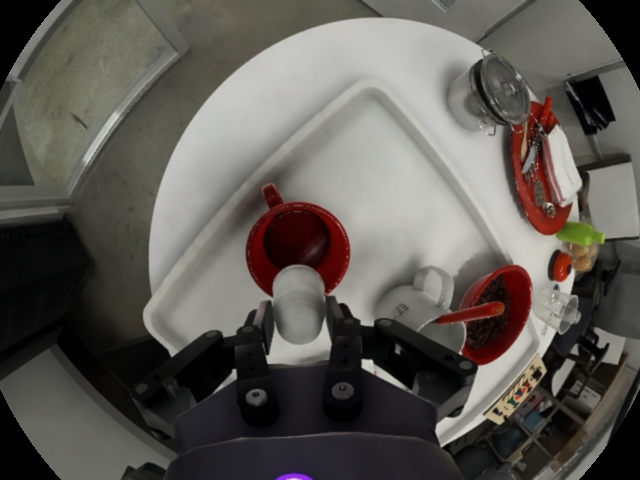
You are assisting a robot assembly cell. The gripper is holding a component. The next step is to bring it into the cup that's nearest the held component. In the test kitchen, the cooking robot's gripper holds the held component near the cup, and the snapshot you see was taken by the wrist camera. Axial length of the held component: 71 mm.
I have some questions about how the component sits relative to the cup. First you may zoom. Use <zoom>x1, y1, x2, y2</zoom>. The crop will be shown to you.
<zoom>160, 120, 410, 370</zoom>
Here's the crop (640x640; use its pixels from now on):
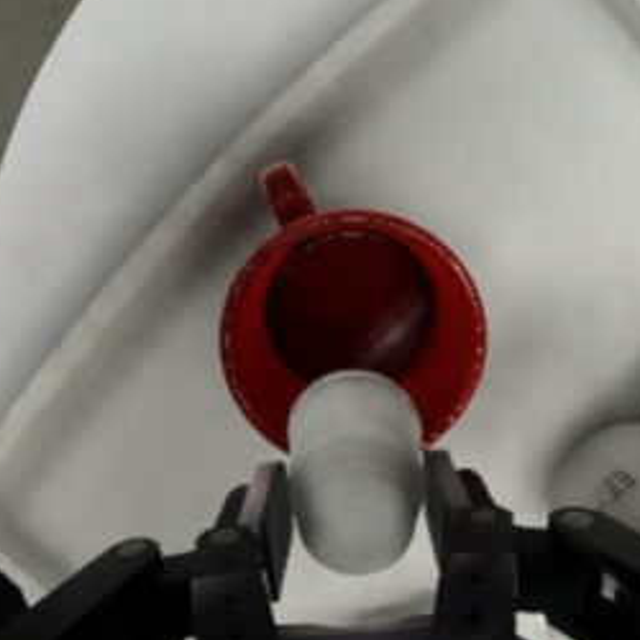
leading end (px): (354, 432)
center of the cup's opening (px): (354, 347)
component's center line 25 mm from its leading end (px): (355, 461)
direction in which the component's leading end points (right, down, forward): [-0.09, -0.15, 0.98]
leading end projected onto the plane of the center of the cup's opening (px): (354, 431)

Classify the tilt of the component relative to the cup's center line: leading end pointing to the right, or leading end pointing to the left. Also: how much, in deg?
0.4 degrees right

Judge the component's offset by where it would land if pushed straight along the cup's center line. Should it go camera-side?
Yes.
